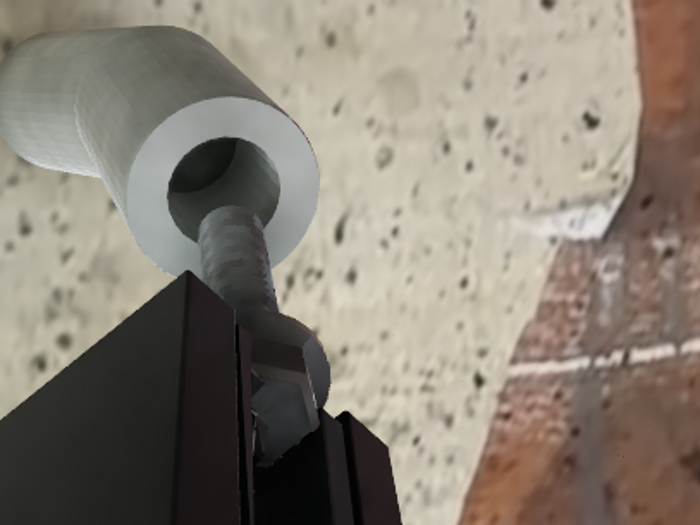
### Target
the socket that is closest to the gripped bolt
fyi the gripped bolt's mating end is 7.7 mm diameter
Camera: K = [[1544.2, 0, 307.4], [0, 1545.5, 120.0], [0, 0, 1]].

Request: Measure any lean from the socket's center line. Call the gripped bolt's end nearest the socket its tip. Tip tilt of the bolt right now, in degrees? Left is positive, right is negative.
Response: -9°
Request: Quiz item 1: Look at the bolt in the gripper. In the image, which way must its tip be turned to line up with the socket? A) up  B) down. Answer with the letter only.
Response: B
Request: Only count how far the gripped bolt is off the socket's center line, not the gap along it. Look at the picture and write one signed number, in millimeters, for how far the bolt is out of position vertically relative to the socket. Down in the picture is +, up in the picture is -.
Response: +4.6 mm
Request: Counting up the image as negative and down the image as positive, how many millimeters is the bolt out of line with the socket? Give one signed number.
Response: +4.6 mm
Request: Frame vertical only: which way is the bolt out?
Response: Toward the bottom
